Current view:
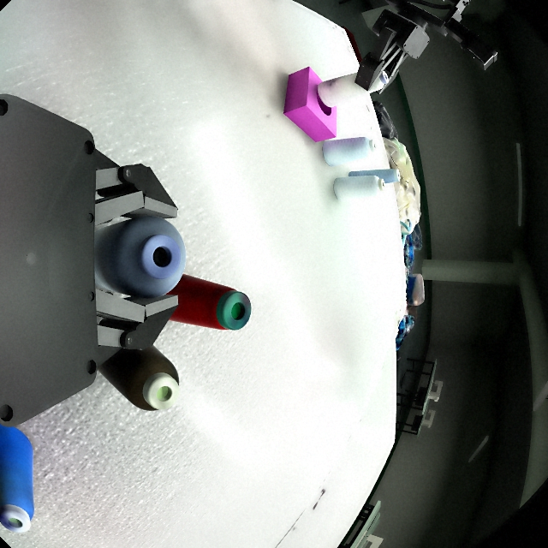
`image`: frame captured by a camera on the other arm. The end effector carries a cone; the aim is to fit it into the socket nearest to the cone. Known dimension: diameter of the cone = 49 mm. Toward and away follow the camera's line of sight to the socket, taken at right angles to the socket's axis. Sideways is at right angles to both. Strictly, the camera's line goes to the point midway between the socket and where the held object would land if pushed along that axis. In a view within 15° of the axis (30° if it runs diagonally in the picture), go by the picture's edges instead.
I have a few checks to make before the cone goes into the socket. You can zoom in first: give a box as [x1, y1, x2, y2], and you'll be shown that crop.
[280, 20, 400, 140]
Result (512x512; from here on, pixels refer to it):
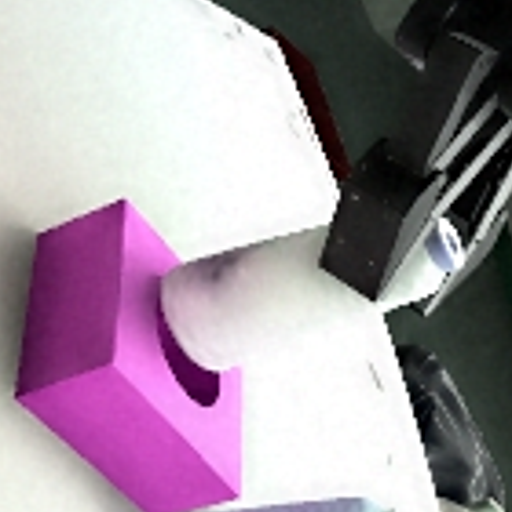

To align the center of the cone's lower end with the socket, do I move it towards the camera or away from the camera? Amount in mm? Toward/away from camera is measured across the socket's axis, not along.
Unclear from this view: somewhere between 2 mm towards and 15 mm away. I'd look again from closer, or from another side.

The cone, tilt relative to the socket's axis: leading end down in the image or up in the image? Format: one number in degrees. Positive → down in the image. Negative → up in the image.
2

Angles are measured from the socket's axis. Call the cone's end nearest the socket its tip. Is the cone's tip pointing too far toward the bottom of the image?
Yes

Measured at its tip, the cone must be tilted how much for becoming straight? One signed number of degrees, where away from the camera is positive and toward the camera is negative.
-8°

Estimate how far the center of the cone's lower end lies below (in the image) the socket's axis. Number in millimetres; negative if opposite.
-12

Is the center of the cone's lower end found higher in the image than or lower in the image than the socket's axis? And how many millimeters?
Higher, 12 mm

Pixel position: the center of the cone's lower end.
(195, 319)

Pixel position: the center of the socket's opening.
(189, 349)

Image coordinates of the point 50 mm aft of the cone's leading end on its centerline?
(299, 284)

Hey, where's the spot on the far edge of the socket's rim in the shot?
(211, 342)

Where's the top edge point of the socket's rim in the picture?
(166, 293)

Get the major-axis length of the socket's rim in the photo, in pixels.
122 px

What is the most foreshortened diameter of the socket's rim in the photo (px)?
49 px

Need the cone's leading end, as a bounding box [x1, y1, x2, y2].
[158, 268, 230, 372]

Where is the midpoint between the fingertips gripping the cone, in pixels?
(376, 288)

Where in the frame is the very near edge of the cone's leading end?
(166, 328)

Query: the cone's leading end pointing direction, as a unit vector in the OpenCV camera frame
[-0.68, -0.11, 0.73]

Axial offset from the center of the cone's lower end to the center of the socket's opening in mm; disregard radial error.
10 mm

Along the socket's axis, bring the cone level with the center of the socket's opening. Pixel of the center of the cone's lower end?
(175, 326)

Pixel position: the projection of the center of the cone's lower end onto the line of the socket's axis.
(209, 343)

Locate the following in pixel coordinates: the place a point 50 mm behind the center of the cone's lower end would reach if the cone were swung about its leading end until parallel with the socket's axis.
(306, 286)
